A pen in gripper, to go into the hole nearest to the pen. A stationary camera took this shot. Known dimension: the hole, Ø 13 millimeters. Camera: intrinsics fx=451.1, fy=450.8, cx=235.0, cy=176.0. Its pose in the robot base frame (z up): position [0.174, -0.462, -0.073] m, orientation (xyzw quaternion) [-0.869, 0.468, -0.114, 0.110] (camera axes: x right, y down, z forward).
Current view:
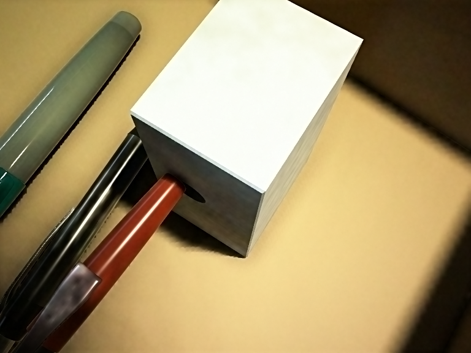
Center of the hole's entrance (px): (188,190)
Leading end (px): (176,180)
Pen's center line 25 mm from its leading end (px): (120,247)
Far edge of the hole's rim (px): (185,194)
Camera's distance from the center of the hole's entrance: 14.1 cm
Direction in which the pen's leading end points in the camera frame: [0.60, -0.76, 0.27]
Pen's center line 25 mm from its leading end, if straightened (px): (125,251)
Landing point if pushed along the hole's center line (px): (178,178)

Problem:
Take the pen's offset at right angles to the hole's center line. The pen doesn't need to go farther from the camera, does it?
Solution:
Yes, it does.

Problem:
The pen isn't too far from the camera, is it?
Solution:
No, it isn't.

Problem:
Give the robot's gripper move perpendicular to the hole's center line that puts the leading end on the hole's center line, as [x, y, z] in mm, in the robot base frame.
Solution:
[0.0, -3.5, -6.8]

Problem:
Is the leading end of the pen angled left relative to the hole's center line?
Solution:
No

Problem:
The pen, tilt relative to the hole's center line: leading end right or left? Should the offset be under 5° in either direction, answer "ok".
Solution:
ok

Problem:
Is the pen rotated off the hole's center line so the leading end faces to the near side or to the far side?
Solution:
Near side

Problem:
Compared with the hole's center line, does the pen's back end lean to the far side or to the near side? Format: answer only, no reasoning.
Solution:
Far side

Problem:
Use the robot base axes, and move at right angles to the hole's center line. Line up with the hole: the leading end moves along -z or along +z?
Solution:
-z

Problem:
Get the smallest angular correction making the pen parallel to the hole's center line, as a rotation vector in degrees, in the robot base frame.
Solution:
[0, 1, 4]

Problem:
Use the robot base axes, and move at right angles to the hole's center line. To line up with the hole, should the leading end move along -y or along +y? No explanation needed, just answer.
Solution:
-y

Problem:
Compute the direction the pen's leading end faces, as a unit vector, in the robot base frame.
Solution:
[1.00, -0.07, 0.03]
